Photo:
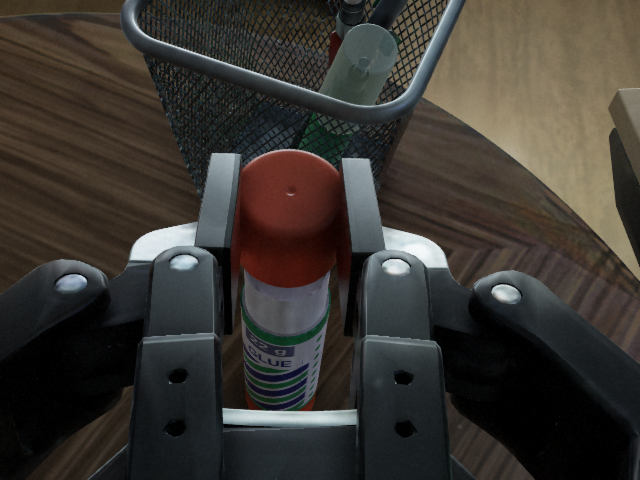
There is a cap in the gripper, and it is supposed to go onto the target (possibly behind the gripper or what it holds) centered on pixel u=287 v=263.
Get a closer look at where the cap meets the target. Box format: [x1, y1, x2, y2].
[170, 160, 380, 370]
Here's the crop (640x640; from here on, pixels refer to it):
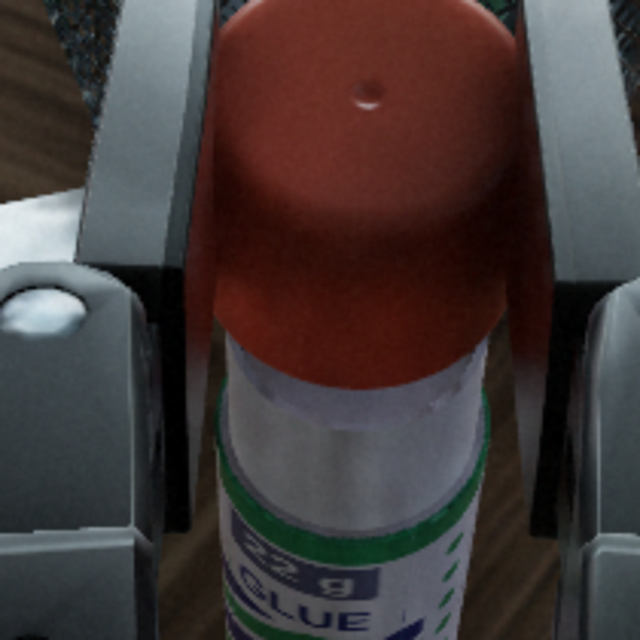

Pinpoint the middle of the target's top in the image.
(358, 314)

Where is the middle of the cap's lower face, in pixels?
(357, 250)

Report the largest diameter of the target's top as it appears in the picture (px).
267

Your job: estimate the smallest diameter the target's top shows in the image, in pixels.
227

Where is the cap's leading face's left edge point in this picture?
(196, 241)

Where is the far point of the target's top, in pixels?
(364, 203)

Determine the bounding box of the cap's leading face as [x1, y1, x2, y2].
[196, 120, 517, 391]

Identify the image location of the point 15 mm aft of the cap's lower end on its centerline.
(364, 145)

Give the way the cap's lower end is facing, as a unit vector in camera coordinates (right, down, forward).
[-0.07, 0.54, 0.84]

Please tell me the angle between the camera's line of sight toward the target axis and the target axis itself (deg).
31.1

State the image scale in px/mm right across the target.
11.4

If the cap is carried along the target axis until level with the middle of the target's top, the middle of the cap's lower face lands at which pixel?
(353, 339)

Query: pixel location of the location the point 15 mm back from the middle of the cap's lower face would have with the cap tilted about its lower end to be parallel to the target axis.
(362, 144)

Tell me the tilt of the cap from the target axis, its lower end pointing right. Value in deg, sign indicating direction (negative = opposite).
-0.5

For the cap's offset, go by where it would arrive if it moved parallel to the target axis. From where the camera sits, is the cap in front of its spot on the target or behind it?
in front

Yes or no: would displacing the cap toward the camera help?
No
